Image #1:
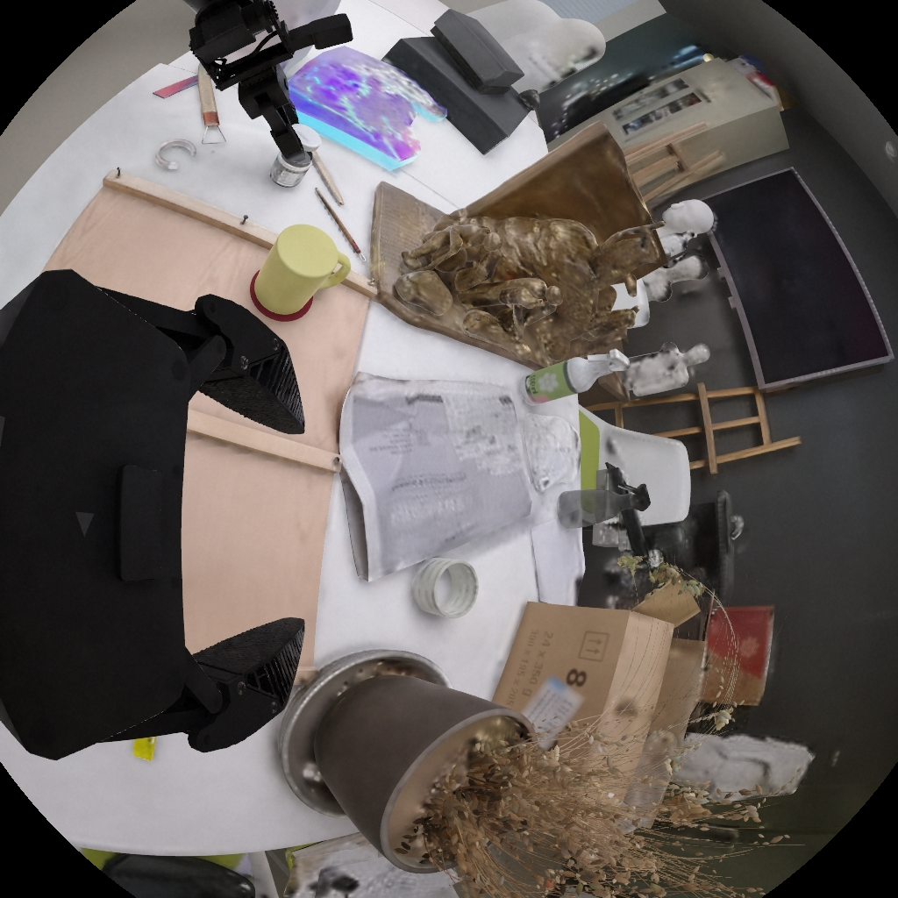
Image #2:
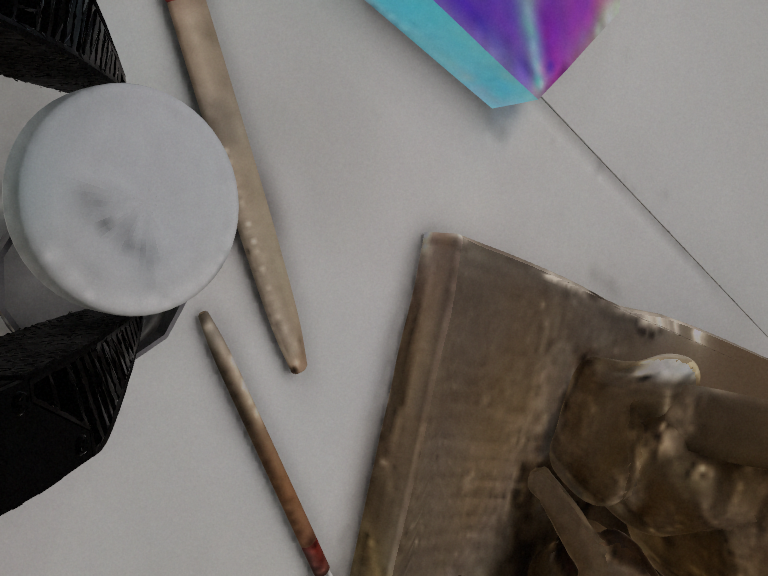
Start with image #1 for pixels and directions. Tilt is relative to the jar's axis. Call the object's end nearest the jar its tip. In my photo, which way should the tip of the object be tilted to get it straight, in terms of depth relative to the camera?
Away from the camera
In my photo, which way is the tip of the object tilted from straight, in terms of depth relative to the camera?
Toward the camera
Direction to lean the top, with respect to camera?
Toward the camera.
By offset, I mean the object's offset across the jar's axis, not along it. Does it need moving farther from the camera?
No.
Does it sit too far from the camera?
Yes.
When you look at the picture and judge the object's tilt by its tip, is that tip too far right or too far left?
The tip is too far left.
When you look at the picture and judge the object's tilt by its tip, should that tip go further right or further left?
The tip should go further right.
